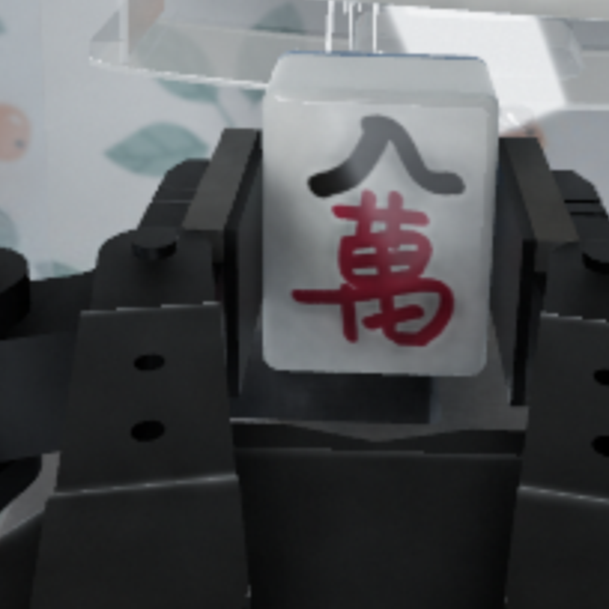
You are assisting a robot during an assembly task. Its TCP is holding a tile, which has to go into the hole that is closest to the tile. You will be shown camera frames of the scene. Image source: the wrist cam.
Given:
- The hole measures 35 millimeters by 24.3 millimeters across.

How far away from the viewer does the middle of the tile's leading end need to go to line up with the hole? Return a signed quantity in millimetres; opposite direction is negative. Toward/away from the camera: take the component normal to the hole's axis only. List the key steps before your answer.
Leading end at (375, 339), hole at (326, 373)
Gap along the axis ≈ 7.6 mm
Pushed straight in, it lands at (373, 382)
Its miss has a component of 7.1 px toward the viewer
Scale that way ≈ 3.69 px/mm
Offset = 7.1 / 3.69 = 1.9 mm
Answer: +1.9

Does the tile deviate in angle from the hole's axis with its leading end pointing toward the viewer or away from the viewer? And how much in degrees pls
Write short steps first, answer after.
Leading end at (375, 339)
30 mm back along its center line: (379, 155)
If it were straight, that would be at (382, 157)
The difference has a component of 2.4 px away from the viewer
At about 2.63 px/mm, that's 2.4 / 2.63 = 0.9 mm
Its tail end leans asin(0.9 / 30) = 2° that way, so its leading end points toward the viewer
Answer: toward, 2 deg

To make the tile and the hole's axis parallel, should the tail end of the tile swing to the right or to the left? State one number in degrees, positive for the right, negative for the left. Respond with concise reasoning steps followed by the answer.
Leading end at (375, 339)
30 mm back along its center line: (379, 155)
If it were straight, that would be at (382, 157)
The difference has a component of 2.3 px to the left
At about 6.87 px/mm, that's 2.3 / 6.87 = 0.3 mm
Its tail end leans asin(0.3 / 30) = 1° that way, so its leading end points to the right
Answer: +1
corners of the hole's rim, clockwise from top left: (225, 328), (434, 335), (442, 425), (203, 417)
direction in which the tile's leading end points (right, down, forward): [-0.02, 0.96, 0.27]
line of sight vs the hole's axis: 57 deg
